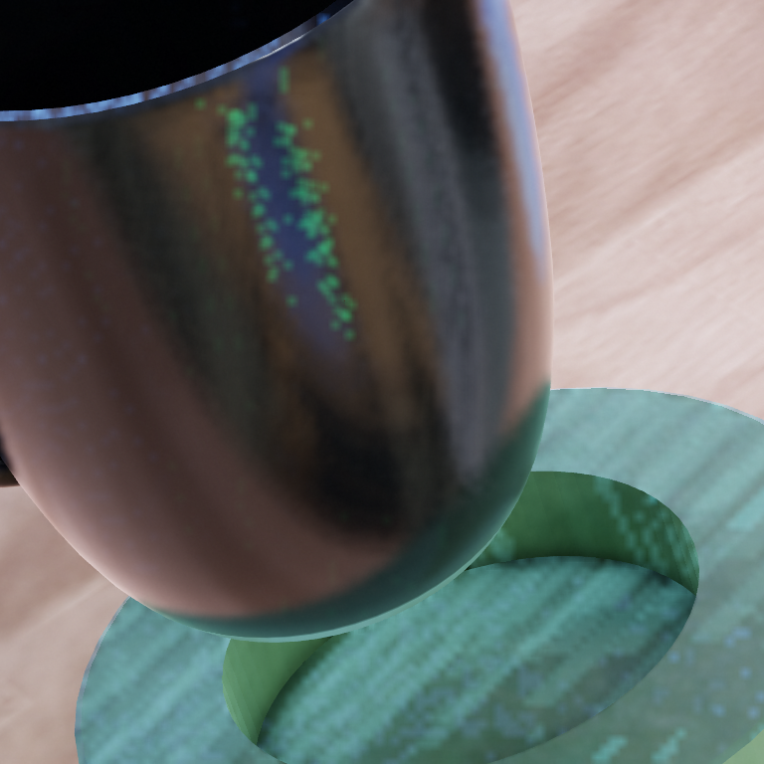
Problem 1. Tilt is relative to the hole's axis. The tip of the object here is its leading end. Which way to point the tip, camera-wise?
Toward the camera.

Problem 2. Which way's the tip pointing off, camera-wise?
Away from the camera.

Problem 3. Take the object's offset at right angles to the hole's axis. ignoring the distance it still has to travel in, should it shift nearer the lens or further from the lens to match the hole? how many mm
further from the lens, 16.9 mm

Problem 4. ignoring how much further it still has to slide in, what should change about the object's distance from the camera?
make it farther

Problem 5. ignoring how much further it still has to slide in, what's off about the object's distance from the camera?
it's too close

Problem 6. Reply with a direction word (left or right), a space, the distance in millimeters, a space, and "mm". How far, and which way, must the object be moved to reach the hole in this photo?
right 12.4 mm

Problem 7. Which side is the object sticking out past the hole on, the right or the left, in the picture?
left
